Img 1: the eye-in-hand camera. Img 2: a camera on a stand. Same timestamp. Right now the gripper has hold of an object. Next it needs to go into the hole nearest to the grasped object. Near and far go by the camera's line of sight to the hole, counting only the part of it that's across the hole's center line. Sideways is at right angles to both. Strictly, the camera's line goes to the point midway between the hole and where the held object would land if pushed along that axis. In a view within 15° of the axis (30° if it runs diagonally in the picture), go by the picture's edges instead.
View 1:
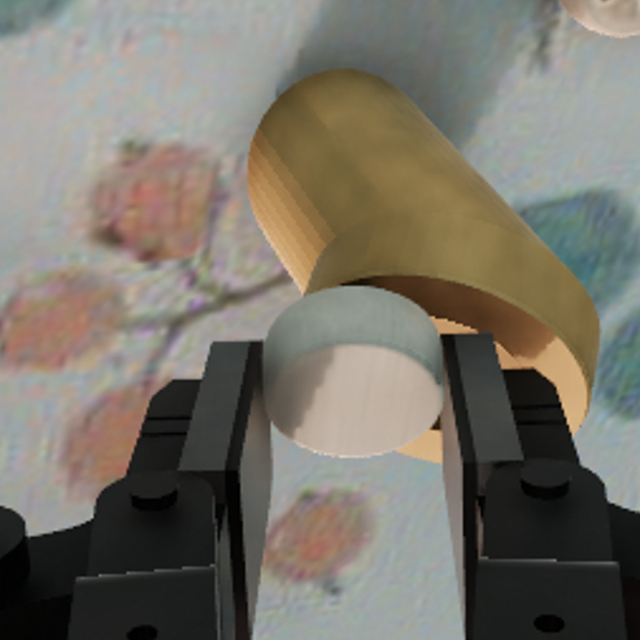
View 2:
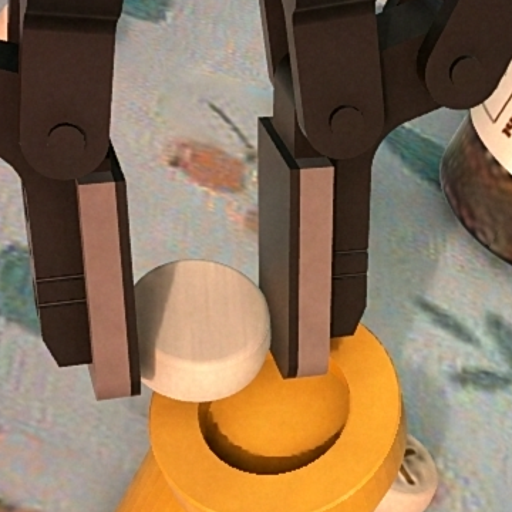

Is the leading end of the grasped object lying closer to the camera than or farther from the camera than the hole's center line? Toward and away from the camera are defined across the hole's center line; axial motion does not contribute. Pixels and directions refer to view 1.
closer
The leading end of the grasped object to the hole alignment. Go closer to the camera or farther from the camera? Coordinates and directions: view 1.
farther
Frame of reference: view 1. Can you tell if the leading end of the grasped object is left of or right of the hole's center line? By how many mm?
12.1 mm left
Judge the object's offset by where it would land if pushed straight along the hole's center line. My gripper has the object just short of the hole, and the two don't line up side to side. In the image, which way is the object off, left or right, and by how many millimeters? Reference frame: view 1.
Left, 12.1 mm
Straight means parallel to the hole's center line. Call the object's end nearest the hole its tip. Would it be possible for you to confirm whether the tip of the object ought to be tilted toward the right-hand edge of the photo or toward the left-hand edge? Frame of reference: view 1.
It ought to be tilted toward the right-hand edge.
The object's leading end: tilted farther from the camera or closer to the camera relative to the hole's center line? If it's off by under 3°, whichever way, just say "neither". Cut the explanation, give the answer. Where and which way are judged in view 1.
farther
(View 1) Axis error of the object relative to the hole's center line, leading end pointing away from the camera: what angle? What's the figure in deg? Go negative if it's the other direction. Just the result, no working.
7
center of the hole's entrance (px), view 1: [436, 376]
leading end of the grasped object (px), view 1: [352, 344]
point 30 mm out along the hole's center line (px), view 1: [386, 566]
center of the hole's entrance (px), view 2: [274, 405]
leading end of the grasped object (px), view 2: [195, 348]
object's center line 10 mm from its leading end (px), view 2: [198, 310]
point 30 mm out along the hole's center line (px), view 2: [240, 310]
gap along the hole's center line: 5.6 mm
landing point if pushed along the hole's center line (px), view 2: [202, 365]
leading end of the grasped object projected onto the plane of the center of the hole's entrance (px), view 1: [362, 311]
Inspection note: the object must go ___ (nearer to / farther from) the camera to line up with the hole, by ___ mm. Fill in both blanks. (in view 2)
Nearer to, 12.4 mm
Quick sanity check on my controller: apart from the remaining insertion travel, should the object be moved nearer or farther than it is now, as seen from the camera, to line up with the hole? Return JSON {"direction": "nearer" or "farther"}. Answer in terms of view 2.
{"direction": "nearer"}
